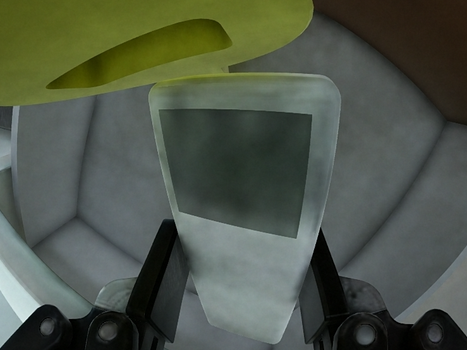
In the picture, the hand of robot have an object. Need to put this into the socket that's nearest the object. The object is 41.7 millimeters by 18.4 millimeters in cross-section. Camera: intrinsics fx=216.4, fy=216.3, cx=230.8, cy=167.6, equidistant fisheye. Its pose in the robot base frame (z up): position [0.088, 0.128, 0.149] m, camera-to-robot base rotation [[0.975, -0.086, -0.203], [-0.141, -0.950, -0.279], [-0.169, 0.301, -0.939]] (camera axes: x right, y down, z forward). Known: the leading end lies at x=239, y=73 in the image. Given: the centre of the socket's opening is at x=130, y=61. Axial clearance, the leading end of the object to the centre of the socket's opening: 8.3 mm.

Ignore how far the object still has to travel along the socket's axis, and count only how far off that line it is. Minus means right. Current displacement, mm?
-24 mm
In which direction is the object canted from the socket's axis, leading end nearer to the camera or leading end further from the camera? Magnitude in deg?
11.8 deg nearer
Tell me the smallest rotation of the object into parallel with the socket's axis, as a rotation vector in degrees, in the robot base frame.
[-10, 0, 7]
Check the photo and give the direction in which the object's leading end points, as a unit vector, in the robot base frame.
[0.11, 0.98, 0.18]
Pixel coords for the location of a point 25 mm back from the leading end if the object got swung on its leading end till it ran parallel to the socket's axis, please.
x=254, y=183
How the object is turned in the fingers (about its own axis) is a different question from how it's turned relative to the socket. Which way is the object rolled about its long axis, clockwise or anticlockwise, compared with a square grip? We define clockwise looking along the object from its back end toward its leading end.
anticlockwise
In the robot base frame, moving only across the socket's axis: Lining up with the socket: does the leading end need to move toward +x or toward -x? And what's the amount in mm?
24 mm -x
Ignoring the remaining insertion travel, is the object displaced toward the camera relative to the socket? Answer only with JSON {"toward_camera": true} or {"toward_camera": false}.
{"toward_camera": true}
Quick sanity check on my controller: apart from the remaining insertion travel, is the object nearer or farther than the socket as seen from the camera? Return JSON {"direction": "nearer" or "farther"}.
{"direction": "nearer"}
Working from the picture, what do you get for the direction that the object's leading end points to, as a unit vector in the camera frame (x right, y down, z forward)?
[-0.06, -0.89, -0.46]
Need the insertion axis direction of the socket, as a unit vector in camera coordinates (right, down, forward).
[-0.14, -0.95, -0.28]
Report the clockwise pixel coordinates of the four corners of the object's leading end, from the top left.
x=144, y=83, x=184, y=75, x=332, y=75, x=338, y=80
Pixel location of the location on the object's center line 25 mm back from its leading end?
x=244, y=175
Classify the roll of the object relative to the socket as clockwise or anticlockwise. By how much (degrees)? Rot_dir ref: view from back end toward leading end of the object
13.6 deg anticlockwise
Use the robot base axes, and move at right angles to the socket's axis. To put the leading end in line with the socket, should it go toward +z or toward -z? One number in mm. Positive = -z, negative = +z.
-3
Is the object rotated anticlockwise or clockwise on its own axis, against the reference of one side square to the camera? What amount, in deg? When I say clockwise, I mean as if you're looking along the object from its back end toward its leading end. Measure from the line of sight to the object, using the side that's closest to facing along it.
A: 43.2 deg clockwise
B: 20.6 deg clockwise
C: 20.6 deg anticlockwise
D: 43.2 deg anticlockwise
C
